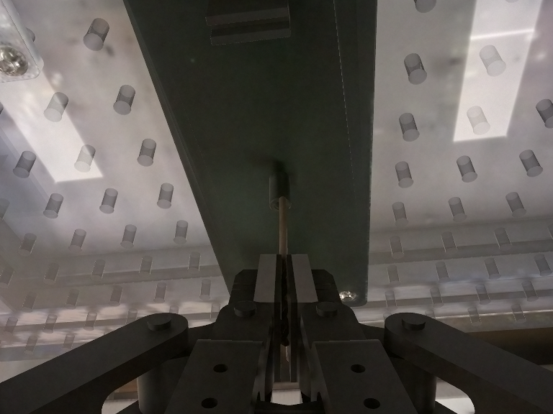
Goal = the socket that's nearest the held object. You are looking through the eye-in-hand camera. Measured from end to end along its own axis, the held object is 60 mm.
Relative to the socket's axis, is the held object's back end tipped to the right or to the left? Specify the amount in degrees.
0.3 deg left

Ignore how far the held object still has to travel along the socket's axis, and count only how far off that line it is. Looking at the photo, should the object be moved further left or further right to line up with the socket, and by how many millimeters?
Further left, 1.0 mm

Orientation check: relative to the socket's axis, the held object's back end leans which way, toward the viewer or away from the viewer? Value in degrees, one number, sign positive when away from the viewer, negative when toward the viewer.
-6.8

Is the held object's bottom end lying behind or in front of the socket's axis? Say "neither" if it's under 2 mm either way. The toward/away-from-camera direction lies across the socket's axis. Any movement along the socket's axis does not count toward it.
In front

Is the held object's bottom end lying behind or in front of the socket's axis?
In front

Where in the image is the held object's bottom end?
[282, 198]

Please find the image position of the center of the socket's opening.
[280, 205]

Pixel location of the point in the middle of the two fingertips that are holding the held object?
[284, 292]

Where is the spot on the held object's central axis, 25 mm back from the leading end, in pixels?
[283, 249]

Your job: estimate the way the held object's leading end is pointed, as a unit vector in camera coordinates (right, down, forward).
[0.00, -0.66, 0.75]

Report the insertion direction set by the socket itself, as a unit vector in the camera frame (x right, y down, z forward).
[-0.01, -0.75, 0.66]

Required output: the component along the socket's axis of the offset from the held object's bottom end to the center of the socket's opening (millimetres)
1.5

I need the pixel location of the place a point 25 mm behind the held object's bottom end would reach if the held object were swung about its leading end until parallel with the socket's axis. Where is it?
[283, 255]

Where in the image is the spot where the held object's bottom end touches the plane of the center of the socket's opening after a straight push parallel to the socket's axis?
[282, 195]
